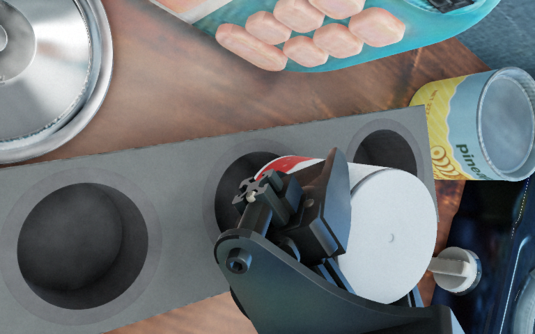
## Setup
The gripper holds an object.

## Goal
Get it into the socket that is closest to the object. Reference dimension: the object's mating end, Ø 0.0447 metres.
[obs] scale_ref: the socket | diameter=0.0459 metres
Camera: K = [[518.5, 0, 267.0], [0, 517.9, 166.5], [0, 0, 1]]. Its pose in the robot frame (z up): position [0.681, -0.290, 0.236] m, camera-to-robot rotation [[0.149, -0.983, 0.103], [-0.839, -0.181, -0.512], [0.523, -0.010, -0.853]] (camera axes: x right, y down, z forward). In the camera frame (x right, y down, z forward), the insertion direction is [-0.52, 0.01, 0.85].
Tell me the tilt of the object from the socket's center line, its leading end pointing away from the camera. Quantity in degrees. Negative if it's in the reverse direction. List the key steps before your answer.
Leading end at [287, 207]
50 mm back along its center line: [369, 231]
If it were straight, that would be at [369, 215]
The difference has a component of 2.2 px further from the camera
At about 2.21 px/mm, that's 2.2 / 2.21 = 1.0 mm
Its tail end leans asin(1.0 / 50) = 1° that way, so its leading end points nearer to the camera
=> -1

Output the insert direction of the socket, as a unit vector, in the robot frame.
[0.00, 0.00, -1.00]

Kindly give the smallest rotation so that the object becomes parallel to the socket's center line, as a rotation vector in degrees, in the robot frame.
[-1, 6, 0]

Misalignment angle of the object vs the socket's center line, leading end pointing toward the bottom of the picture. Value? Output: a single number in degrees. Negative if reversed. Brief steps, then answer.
Leading end at [287, 207]
50 mm back along its center line: [369, 231]
If it were straight, that would be at [369, 215]
The difference has a component of 16.0 px toward the bottom of the picture
At about 2.96 px/mm, that's 16.0 / 2.96 = 5.4 mm
Its tail end leans asin(5.4 / 50) = 6° that way, so its leading end points toward the top of the picture
=> -6

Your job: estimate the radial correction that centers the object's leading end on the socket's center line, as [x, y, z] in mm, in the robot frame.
[0.3, 4.5, 0.0]

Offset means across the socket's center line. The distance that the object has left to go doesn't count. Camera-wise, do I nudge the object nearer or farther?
nearer

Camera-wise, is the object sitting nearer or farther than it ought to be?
farther

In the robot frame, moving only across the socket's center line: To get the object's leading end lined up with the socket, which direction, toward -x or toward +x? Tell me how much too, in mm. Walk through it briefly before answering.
Move toward the bottom of the picture ≈ -0.5 mm, along [-1.00, -0.06, 0.00]
Move further from the camera ≈ -4.5 mm, along [0.06, -1.00, 0.00]
x: -0.5 × -1.0 + -4.5 × 0.06 = 0.2 mm
=> +x, 0.2 mm
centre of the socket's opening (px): [261, 203]
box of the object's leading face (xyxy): [241, 155, 328, 258]
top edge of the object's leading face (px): [295, 155]
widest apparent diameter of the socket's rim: 105 px
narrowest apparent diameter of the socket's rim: 89 px
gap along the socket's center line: 13.5 mm
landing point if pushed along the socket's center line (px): [270, 205]
